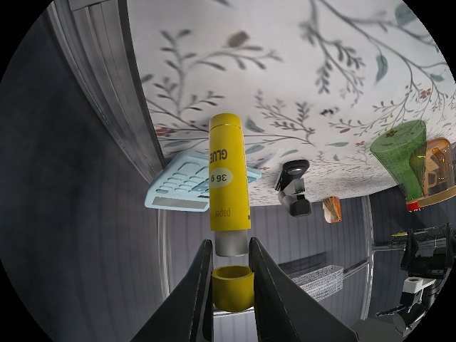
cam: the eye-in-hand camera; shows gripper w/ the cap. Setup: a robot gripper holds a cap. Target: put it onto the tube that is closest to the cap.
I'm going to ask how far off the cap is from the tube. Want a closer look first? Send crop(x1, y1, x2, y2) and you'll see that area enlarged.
crop(210, 220, 310, 320)
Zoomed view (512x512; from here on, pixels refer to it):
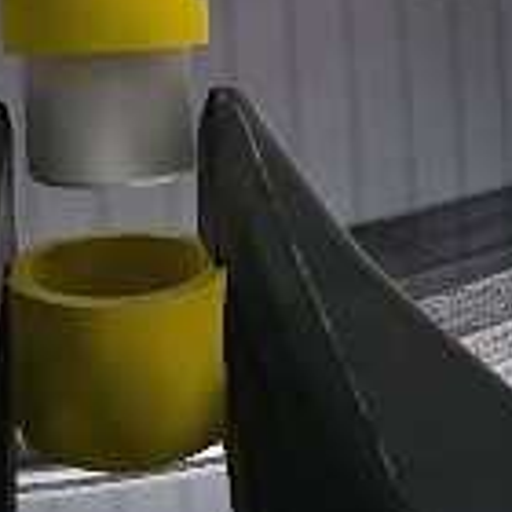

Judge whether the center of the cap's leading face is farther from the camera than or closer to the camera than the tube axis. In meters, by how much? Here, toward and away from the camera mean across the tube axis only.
Can't tell exactly from this view: somewhere between 0.0070 m closer and 0.0050 m farther. I'd look again from closer, or from another side.

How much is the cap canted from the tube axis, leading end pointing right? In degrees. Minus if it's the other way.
-0.7

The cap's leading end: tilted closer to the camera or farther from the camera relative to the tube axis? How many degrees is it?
Closer, 5.4°

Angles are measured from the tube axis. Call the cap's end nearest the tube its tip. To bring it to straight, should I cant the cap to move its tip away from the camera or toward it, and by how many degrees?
Tip away from the camera, 5.4°

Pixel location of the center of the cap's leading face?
(116, 263)

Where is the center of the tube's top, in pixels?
(111, 176)

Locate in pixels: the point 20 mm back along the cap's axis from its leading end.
(125, 406)

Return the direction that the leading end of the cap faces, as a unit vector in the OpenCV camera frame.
[-0.06, -0.97, 0.23]

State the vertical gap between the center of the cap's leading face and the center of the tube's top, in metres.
0.0102 m

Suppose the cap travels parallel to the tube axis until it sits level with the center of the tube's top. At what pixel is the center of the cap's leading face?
(111, 180)
